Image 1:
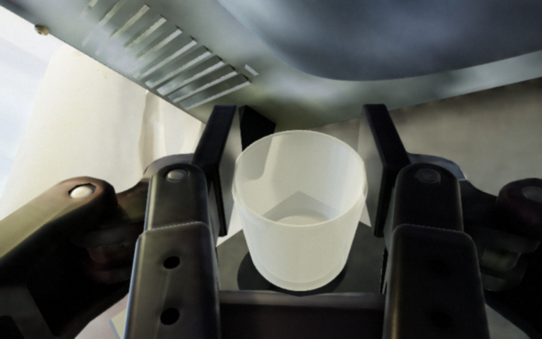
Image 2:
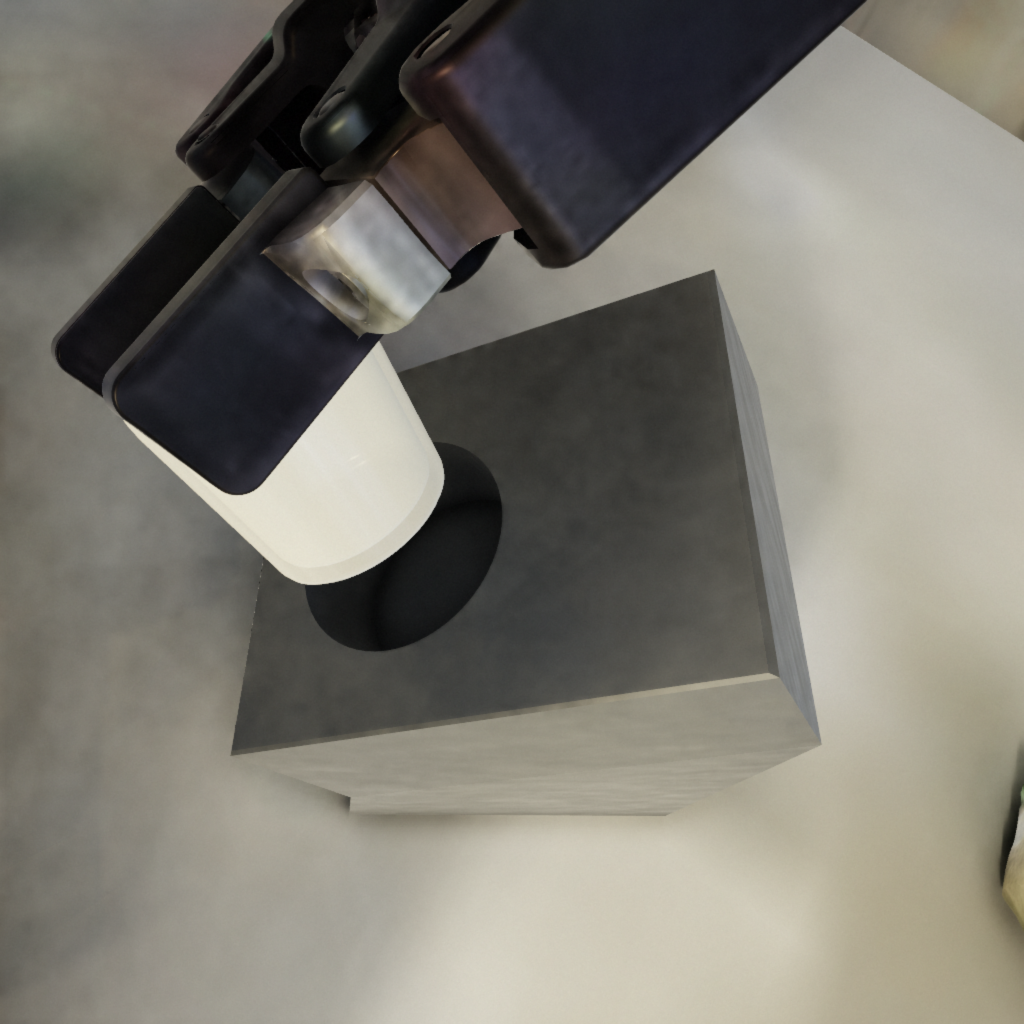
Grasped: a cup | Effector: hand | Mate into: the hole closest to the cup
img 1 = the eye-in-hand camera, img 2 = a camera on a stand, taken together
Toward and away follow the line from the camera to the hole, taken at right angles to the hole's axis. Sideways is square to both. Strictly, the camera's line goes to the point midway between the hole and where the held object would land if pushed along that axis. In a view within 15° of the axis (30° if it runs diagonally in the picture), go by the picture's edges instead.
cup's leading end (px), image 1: [298, 249]
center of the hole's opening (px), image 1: [291, 264]
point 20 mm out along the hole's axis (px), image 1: [276, 221]
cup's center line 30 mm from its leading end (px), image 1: [298, 193]
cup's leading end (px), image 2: [365, 519]
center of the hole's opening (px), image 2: [399, 540]
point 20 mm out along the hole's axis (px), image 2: [332, 487]
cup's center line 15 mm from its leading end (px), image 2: [318, 455]
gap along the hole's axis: 5.8 mm
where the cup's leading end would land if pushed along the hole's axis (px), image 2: [383, 533]
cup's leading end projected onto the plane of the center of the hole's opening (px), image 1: [302, 261]

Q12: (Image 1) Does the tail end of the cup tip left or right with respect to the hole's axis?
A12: right

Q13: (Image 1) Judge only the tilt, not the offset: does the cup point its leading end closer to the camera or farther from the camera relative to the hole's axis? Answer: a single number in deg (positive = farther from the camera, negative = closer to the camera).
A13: 17

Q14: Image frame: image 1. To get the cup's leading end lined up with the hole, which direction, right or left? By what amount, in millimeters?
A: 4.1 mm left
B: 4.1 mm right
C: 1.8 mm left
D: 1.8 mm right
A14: A

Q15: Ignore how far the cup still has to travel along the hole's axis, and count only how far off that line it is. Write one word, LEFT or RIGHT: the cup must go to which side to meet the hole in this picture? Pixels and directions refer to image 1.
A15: LEFT
